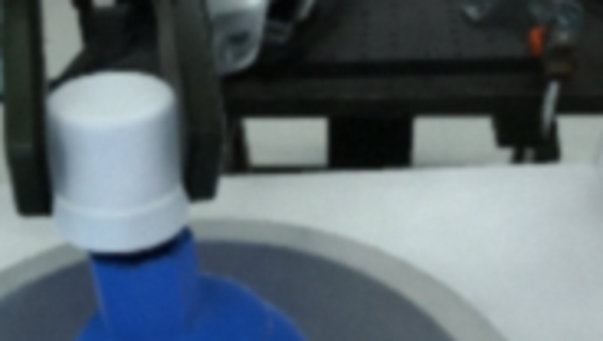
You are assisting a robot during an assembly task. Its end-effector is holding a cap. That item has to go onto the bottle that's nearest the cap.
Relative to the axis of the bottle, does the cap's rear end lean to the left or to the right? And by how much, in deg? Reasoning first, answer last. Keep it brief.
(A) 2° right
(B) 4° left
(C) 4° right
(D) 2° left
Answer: Leading end at (121, 214)
20 mm back along its center line: (111, 111)
If it were straight, that would be at (103, 113)
The difference has a component of 8.8 px to the right
At about 6.02 px/mm, that's 8.8 / 6.02 = 1.5 mm
Its rear end leans asin(1.5 / 20) = 4° that way, so its leading end points to the left
Final answer: C

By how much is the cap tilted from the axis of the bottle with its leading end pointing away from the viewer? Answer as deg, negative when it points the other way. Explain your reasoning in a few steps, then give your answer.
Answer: Leading end at (121, 214)
20 mm back along its center line: (111, 111)
If it were straight, that would be at (103, 113)
The difference has a component of 0.8 px away from the viewer
At about 2.62 px/mm, that's 0.8 / 2.62 = 0.3 mm
Its rear end leans asin(0.3 / 20) = 1° that way, so its leading end points toward the viewer
Final answer: -1

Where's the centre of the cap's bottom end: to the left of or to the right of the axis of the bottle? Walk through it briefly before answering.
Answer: Leading end at (121, 214), bottle at (138, 236)
Gap along the axis ≈ 4.4 mm
Pushed straight on, it lands at (124, 234)
Its miss has a component of 12.7 px to the left
Scale that way ≈ 5.4 px/mm
Offset = 12.7 / 5.4 = 2.4 mm
Final answer: Left
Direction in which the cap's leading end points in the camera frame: [0.04, 0.79, 0.61]
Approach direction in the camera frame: [0.11, 0.77, 0.62]
